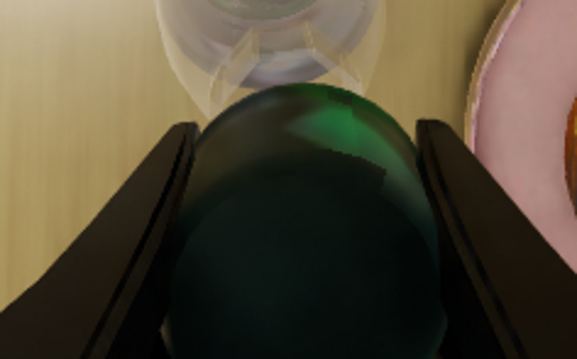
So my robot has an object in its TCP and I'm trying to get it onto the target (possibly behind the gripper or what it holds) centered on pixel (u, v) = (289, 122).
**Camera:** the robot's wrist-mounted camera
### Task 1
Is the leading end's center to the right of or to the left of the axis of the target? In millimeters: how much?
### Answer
Right, 0.1 mm
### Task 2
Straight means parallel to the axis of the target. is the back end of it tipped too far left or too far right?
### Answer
left
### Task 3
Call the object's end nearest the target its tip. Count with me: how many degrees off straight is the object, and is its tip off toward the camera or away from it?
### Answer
2 degrees, away from the camera.
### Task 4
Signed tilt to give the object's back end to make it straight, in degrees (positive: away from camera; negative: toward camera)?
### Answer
+2°
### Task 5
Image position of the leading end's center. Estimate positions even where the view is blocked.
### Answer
[303, 207]
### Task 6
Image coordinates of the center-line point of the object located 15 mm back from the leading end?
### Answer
[305, 282]
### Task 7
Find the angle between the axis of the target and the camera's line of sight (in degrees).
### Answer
25°
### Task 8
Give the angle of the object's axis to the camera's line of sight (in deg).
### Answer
28°
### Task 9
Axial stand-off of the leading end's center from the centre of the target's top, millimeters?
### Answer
24.7 mm
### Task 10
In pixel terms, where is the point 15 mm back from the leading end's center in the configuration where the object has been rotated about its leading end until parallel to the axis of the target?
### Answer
[314, 286]
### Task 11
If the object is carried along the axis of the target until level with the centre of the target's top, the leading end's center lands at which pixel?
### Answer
[290, 121]
